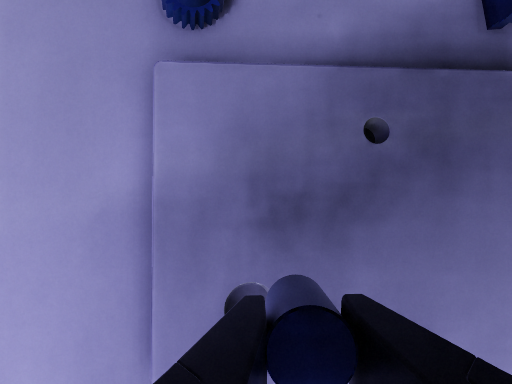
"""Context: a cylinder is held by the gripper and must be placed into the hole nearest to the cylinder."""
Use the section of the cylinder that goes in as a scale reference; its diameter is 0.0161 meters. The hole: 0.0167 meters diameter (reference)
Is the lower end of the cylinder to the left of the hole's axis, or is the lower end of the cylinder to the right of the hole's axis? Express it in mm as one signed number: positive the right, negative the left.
8.6

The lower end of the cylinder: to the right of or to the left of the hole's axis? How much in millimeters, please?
8.6 mm right

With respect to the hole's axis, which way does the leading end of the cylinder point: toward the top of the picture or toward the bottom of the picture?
up

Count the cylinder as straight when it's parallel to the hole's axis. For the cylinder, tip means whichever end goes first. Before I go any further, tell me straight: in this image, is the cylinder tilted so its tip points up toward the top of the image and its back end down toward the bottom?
Yes

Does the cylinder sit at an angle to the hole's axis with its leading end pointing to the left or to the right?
right

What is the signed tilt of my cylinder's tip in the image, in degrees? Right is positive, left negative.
8.2°

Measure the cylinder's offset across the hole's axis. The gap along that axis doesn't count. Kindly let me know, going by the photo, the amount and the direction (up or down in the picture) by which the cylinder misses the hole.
Up, 3.7 mm

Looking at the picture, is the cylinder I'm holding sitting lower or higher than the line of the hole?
higher
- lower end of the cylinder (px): (295, 304)
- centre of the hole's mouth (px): (251, 309)
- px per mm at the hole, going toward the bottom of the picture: 3.2
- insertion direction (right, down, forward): [-0.12, 0.13, 0.98]
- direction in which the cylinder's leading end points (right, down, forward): [0.02, 0.05, 1.00]

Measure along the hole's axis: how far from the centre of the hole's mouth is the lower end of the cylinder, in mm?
Unclear when looking along the axis: probably 19 to 37 mm. A side view would settle it.
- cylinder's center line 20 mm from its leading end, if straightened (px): (313, 312)
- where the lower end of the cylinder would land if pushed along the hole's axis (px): (278, 297)
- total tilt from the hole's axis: 9.5°
